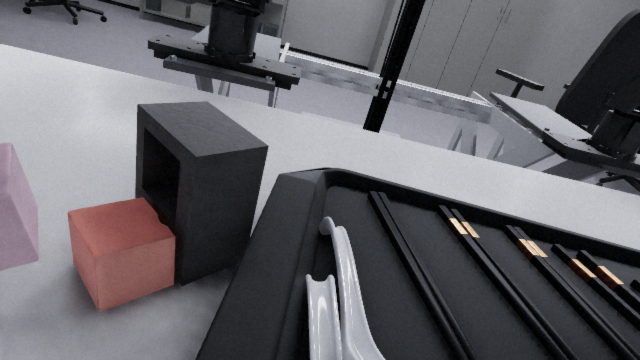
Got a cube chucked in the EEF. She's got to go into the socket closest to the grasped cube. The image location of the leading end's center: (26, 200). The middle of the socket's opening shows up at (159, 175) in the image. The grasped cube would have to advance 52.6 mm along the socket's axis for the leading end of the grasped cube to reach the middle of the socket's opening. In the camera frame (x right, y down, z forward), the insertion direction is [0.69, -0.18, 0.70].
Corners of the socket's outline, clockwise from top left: (144, 126), (180, 161), (174, 226), (142, 187)
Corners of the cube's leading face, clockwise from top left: (12, 140), (38, 205), (40, 261), (9, 193)
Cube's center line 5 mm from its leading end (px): (10, 203)
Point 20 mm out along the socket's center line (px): (115, 183)
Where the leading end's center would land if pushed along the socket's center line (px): (159, 176)
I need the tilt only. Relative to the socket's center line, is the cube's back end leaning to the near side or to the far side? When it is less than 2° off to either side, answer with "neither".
Far side
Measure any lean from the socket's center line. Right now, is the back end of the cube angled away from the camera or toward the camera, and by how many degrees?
Away from the camera, 15.9 degrees
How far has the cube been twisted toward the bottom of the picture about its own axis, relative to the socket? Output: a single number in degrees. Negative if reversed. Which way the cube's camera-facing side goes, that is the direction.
+2.5
